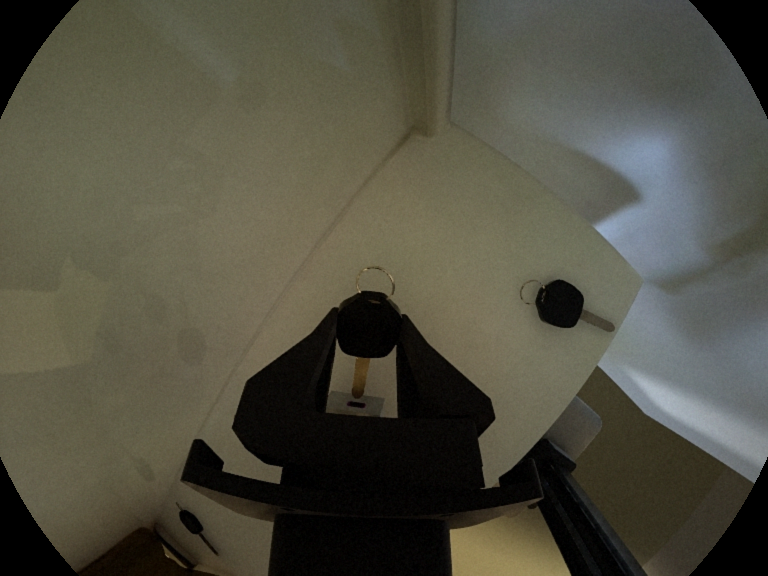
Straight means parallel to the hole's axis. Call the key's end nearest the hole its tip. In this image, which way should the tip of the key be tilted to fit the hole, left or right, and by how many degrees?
Right, 7 degrees
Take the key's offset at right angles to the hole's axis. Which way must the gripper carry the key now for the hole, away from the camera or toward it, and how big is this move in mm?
Toward the camera, 2 mm.
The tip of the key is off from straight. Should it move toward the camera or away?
toward
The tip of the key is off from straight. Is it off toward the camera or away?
away
